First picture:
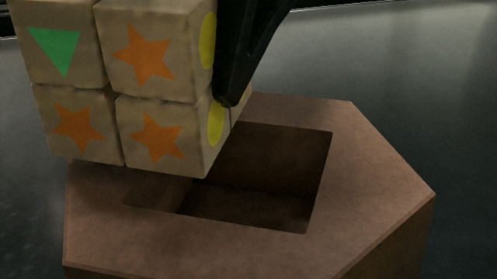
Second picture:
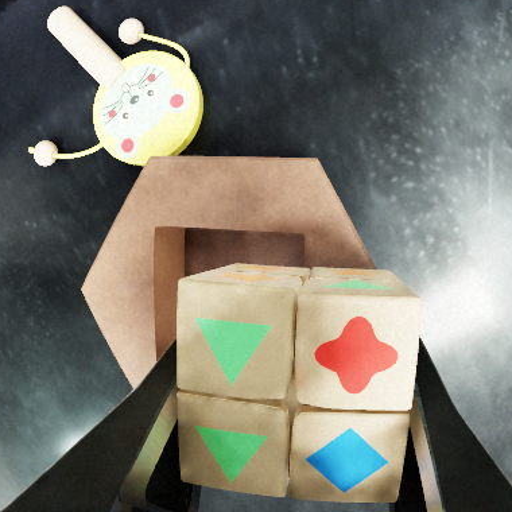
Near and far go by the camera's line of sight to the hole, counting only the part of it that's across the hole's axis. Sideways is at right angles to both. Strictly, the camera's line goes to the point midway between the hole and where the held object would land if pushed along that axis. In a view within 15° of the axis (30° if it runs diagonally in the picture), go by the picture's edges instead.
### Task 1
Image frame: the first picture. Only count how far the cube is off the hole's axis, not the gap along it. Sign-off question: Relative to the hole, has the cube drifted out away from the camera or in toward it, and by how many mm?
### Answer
Out away from the camera, 18.6 mm
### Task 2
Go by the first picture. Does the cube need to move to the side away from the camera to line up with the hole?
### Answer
No
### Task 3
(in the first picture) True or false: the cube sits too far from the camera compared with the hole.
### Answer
True
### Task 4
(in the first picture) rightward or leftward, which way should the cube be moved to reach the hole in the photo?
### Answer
rightward
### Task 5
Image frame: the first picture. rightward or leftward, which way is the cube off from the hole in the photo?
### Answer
leftward
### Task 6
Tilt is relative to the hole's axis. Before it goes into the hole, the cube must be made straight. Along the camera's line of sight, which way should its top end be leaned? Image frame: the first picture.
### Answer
Away from the camera
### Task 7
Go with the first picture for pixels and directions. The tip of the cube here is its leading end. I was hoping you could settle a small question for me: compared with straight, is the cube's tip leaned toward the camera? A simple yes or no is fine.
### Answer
No
